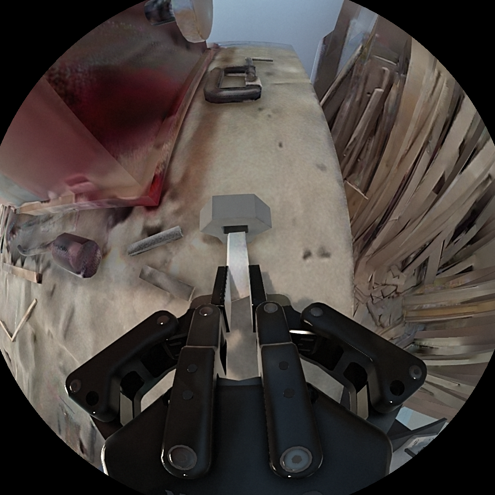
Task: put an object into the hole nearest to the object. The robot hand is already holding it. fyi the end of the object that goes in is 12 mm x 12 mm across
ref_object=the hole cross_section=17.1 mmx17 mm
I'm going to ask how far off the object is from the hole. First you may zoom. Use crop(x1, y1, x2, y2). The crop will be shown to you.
crop(180, 200, 280, 300)
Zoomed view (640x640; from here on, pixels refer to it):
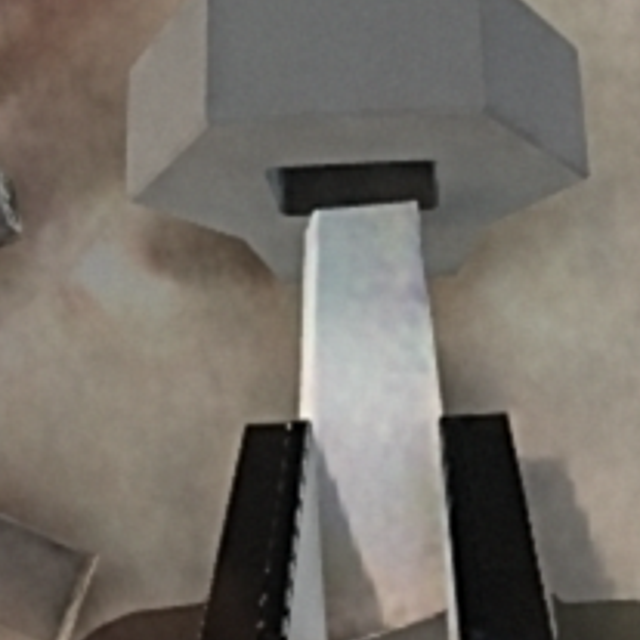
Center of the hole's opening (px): (356, 189)
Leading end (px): (359, 214)
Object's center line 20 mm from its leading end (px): (368, 402)
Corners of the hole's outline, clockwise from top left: (262, 167), (442, 158), (438, 209), (281, 217)
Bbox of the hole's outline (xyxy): [262, 158, 442, 217]
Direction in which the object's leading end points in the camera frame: [-0.06, -0.98, 0.17]
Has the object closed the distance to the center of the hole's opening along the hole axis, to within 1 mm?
Yes
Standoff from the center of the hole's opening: 0.9 mm
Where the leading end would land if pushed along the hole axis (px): (359, 206)
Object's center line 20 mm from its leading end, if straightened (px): (367, 402)
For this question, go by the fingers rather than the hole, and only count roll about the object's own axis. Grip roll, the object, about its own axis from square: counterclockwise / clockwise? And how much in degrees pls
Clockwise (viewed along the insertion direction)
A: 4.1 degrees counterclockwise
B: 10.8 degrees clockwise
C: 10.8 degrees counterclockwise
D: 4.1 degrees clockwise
B
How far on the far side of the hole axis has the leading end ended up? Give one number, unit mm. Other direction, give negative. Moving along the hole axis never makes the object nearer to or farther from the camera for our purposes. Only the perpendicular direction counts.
+5.8
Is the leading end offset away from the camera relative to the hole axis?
Yes
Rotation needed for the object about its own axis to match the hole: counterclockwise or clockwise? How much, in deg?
10.5 degrees counterclockwise
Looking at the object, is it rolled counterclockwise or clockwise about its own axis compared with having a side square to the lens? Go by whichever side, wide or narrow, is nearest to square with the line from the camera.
Clockwise
